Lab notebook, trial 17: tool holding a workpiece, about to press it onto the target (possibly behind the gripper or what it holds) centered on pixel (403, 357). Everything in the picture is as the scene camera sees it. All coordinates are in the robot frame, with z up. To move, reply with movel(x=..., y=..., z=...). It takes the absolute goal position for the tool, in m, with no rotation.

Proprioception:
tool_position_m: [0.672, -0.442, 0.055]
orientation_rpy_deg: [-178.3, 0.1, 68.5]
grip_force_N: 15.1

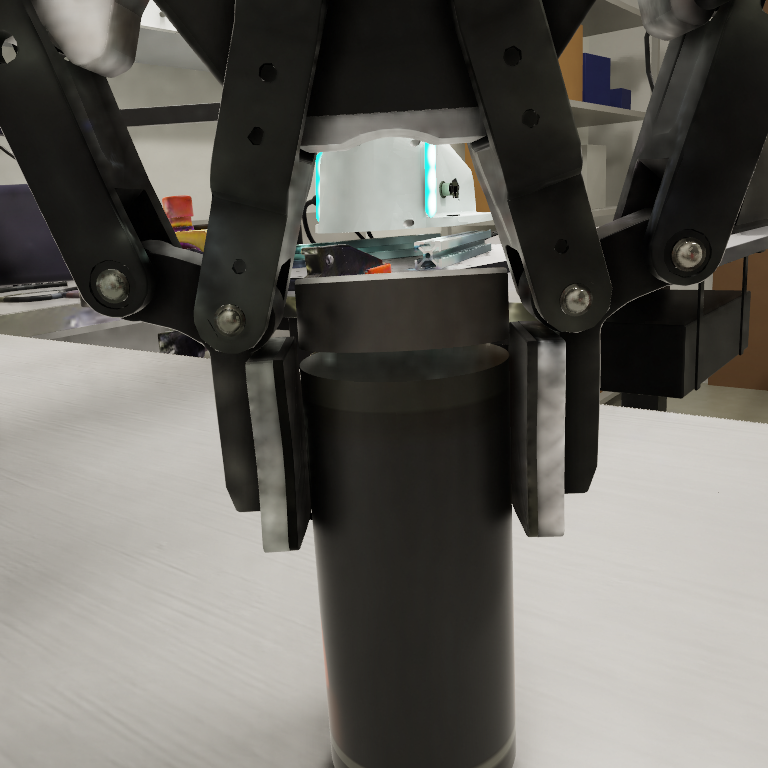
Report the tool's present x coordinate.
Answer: 0.672

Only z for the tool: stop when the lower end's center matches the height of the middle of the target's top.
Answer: movel(x=0.672, y=-0.442, z=0.052)
